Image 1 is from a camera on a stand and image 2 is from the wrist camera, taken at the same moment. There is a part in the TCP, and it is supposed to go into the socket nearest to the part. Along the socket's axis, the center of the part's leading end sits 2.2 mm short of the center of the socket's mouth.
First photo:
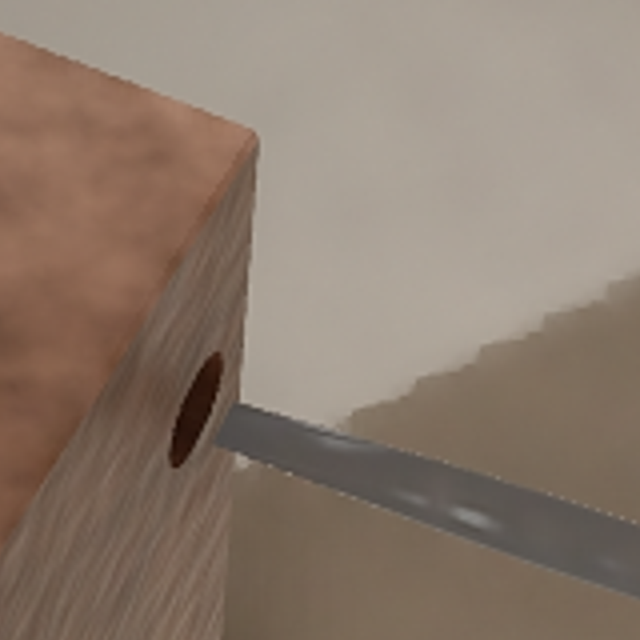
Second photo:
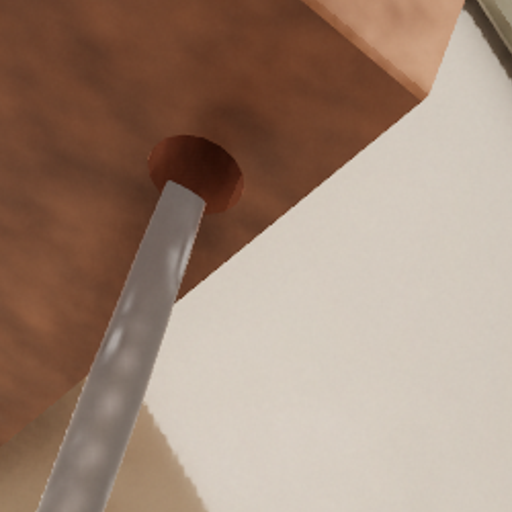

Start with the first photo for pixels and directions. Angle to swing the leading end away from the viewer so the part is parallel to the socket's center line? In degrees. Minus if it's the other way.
+1

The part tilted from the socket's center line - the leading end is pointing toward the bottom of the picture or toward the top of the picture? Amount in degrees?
down, 3°

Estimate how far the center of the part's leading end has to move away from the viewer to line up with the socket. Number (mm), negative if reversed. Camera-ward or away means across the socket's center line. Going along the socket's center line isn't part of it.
+0.1
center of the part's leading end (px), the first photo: [223, 422]
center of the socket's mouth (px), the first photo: [196, 410]
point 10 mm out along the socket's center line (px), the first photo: [325, 460]
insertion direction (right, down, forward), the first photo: [-0.91, -0.36, 0.20]
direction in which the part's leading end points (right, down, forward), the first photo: [-0.93, -0.32, 0.18]
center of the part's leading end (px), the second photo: [186, 192]
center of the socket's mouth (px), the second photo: [195, 175]
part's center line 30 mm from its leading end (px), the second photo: [87, 463]
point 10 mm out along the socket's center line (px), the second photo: [159, 256]
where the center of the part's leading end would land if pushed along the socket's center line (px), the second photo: [194, 174]
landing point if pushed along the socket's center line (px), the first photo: [195, 411]

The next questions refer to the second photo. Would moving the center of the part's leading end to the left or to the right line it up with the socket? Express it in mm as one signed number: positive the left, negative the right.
-0.1
